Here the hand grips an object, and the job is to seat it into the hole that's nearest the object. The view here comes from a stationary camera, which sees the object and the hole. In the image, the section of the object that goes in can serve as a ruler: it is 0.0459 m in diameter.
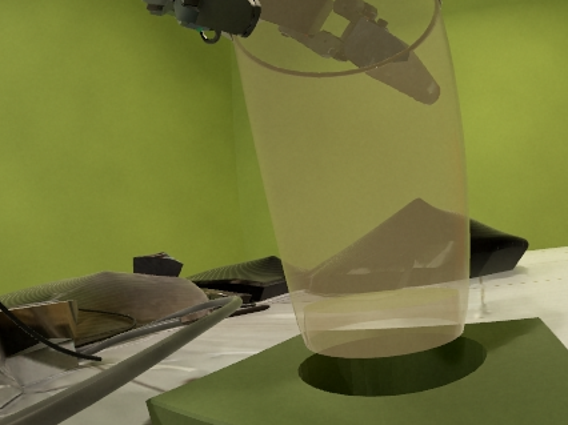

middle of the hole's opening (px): (391, 356)
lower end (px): (384, 333)
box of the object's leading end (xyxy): [305, 317, 464, 358]
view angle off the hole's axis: 72°
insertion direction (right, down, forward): [0.13, 0.99, 0.02]
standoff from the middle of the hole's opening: 6 mm
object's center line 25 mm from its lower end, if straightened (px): (372, 232)
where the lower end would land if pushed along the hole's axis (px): (386, 357)
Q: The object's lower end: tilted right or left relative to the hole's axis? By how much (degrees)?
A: 0°
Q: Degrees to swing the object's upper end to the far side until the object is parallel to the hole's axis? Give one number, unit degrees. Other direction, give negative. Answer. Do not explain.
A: 0
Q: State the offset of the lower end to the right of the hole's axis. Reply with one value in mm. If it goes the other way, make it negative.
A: -1
